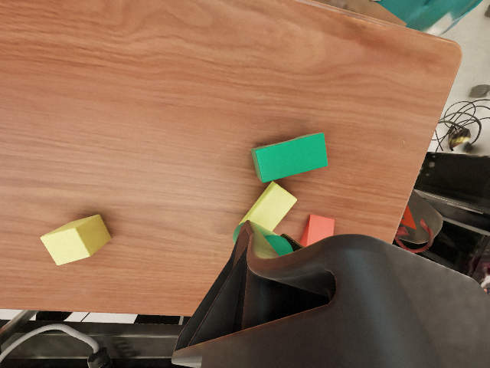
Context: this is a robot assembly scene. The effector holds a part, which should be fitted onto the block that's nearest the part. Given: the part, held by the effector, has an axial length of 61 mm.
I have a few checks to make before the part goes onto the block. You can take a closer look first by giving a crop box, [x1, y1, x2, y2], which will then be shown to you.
[150, 150, 330, 330]
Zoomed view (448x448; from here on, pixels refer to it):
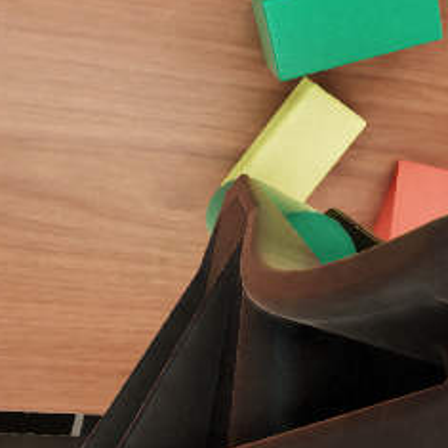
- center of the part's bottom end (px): [243, 216]
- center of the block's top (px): [294, 163]
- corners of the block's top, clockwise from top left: [313, 82], [368, 124], [276, 237], [220, 202]
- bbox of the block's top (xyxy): [220, 82, 368, 237]
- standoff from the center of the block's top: 9.4 mm
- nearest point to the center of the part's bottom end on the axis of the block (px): [299, 173]
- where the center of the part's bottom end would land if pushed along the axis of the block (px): [241, 203]

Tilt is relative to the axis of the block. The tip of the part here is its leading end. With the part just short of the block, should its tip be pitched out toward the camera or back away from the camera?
Out toward the camera

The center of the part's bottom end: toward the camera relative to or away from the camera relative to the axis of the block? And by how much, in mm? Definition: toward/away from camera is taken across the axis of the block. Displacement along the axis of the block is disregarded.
away, 9.0 mm

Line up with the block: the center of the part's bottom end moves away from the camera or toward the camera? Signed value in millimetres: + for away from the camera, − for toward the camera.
-9.0

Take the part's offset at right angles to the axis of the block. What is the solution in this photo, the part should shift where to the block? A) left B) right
B

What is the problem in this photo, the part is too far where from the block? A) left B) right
A

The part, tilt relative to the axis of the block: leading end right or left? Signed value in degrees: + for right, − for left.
-13
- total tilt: 18 degrees
